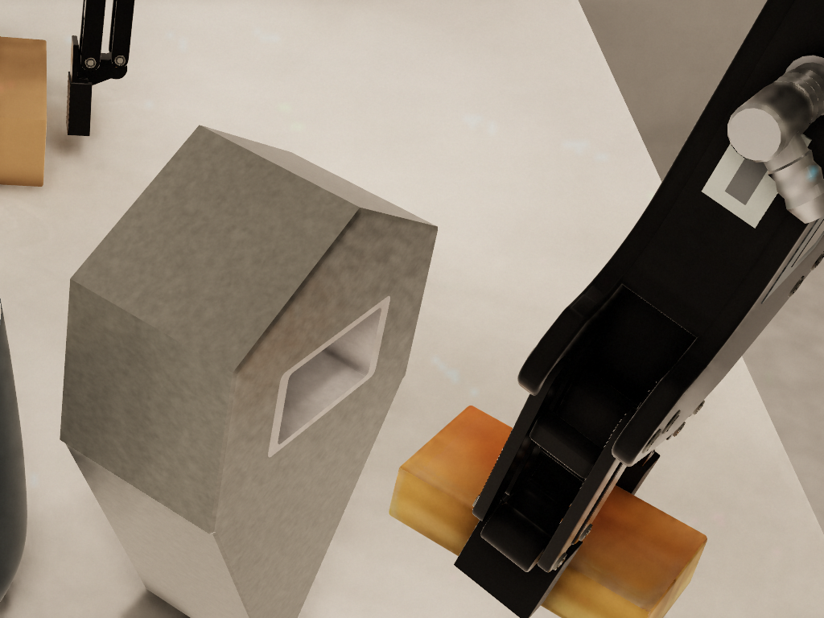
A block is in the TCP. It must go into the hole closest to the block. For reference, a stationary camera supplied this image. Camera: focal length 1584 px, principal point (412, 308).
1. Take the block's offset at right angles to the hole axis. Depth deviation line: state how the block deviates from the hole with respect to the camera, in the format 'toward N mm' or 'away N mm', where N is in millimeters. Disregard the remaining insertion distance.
away 4.0 mm
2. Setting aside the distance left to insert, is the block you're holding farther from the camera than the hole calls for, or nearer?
Farther
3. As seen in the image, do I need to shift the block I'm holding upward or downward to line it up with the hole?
upward
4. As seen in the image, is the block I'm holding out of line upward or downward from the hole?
downward
